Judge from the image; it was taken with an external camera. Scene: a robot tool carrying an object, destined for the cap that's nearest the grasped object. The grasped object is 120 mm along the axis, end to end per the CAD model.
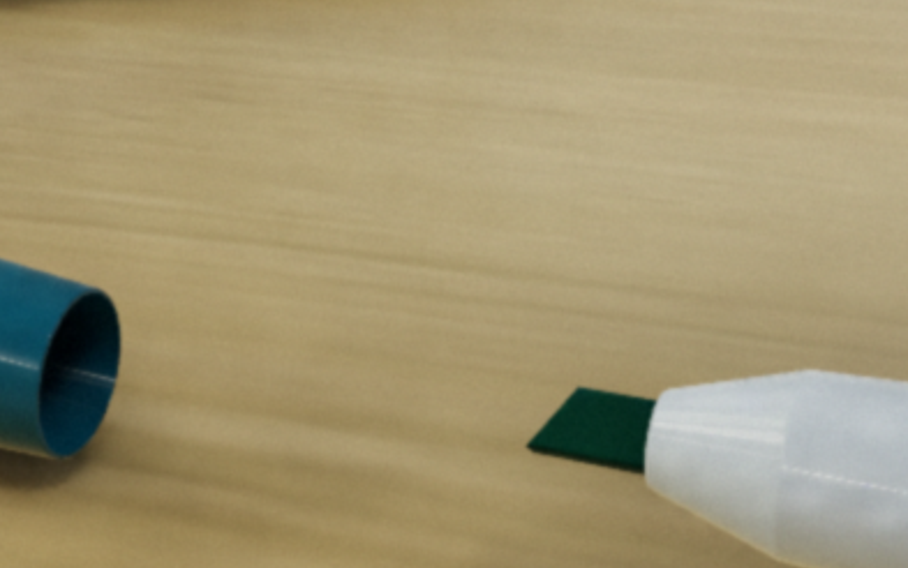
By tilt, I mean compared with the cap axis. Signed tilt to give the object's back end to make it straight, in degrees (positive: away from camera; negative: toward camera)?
+2°

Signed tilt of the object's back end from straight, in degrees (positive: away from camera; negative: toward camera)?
-2°
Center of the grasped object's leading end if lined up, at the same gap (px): (524, 487)
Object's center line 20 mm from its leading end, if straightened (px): (876, 510)
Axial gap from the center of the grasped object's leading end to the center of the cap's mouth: 33.8 mm
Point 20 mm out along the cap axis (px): (326, 436)
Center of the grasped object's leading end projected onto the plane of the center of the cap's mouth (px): (85, 323)
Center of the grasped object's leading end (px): (533, 429)

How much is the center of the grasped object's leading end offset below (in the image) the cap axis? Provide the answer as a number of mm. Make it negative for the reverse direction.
-3.9

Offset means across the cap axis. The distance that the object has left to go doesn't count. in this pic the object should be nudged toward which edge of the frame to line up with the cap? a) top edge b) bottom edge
b
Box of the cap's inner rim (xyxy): [39, 293, 118, 455]
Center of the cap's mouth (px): (80, 374)
